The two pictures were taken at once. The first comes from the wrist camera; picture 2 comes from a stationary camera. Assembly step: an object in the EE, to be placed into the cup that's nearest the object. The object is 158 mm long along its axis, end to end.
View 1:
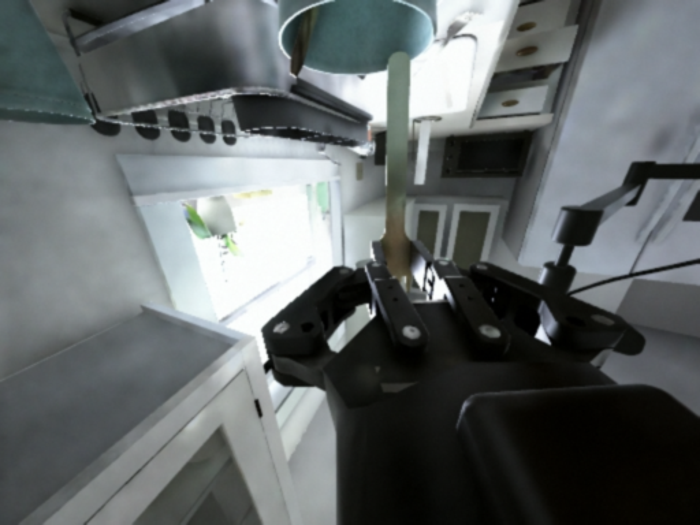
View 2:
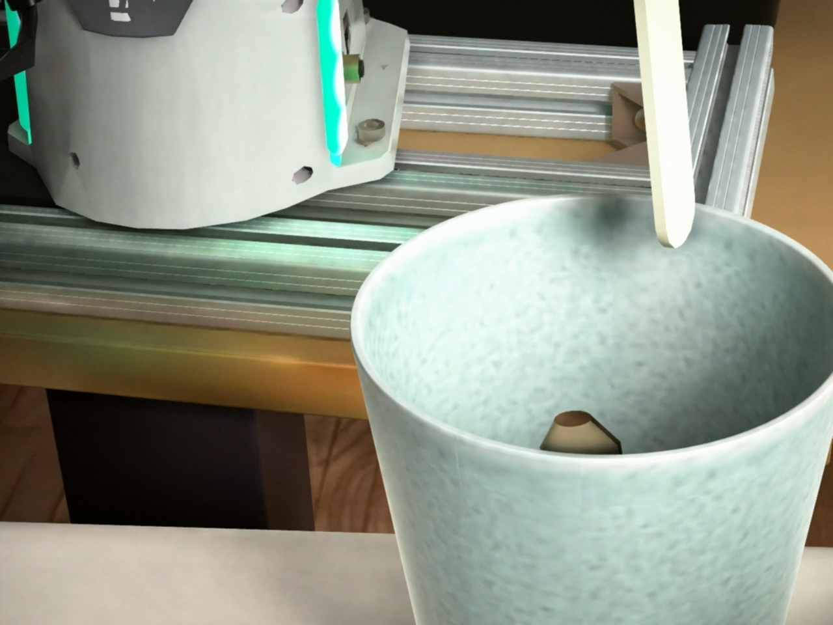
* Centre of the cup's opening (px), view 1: (356, 47)
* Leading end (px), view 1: (399, 52)
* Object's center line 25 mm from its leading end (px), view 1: (398, 100)
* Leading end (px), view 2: (678, 242)
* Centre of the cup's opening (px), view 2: (600, 311)
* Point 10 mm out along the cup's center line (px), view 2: (600, 262)
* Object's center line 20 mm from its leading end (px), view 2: (669, 143)
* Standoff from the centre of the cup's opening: 1.7 mm
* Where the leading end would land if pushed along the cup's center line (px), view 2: (677, 250)
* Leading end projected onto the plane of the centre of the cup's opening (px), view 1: (399, 48)
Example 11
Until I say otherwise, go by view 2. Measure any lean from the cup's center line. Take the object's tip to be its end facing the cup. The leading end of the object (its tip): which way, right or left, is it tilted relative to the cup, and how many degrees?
Right, 6°
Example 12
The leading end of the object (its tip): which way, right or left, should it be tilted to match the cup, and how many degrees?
Left, 6°
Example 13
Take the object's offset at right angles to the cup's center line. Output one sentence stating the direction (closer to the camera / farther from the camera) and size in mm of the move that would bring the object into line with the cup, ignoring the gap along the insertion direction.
Move it 22.3 mm closer to the camera.
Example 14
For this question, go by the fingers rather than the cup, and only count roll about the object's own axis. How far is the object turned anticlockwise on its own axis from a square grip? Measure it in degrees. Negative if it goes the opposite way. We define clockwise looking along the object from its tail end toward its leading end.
1
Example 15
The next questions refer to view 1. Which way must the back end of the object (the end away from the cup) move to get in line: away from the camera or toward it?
Away from the camera
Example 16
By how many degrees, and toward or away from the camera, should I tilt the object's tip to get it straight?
7 degrees, toward the camera.
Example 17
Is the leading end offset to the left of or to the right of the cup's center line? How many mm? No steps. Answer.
25.5 mm right
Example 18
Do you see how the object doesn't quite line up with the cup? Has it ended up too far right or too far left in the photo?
It's ended up too far right.
